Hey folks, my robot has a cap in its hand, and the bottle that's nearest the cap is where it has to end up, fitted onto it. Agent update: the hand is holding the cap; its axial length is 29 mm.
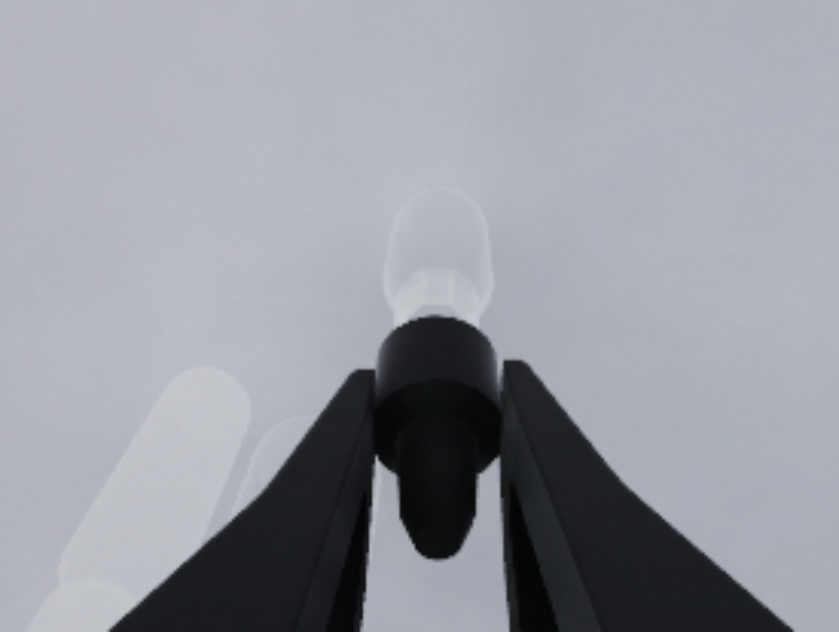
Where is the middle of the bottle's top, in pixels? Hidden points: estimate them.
[435, 337]
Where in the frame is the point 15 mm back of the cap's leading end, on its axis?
[435, 445]
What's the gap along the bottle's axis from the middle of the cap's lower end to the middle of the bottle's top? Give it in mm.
4.1 mm
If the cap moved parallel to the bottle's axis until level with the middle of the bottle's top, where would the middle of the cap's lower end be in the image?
[437, 351]
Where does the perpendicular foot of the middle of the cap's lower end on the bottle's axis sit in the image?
[435, 351]
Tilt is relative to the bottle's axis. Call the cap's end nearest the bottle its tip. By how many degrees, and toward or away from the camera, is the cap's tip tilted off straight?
9.6 degrees, toward the camera.
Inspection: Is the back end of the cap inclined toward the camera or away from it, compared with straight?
The back end is inclined 9.6° away from the camera.
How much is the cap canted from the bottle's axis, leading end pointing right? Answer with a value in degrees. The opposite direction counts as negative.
-0.8
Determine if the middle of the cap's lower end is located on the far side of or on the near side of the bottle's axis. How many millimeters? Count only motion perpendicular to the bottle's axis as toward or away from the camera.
2.4 mm to the far side
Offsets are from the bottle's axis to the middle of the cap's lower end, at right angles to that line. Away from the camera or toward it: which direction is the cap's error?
Away from the camera.
